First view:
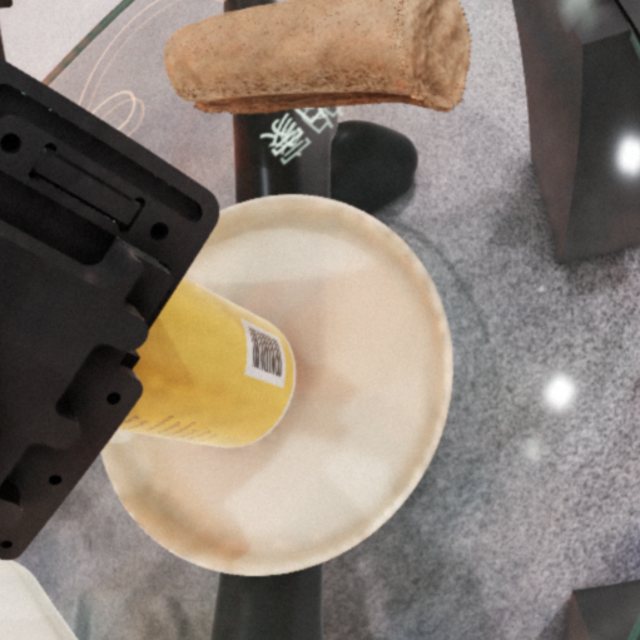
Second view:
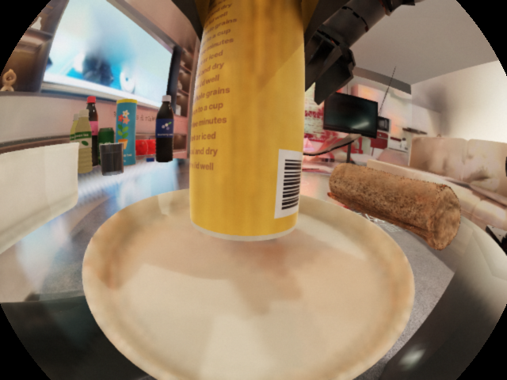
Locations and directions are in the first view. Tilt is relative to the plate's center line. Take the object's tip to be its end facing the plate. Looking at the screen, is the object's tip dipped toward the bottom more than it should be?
Yes
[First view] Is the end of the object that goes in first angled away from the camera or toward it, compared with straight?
toward
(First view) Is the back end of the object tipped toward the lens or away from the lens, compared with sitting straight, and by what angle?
Away from the lens, 5°
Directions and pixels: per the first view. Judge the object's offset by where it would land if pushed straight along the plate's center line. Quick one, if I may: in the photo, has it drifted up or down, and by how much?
Down, 2.7 mm
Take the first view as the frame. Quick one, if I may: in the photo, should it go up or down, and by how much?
Up, 2.7 mm
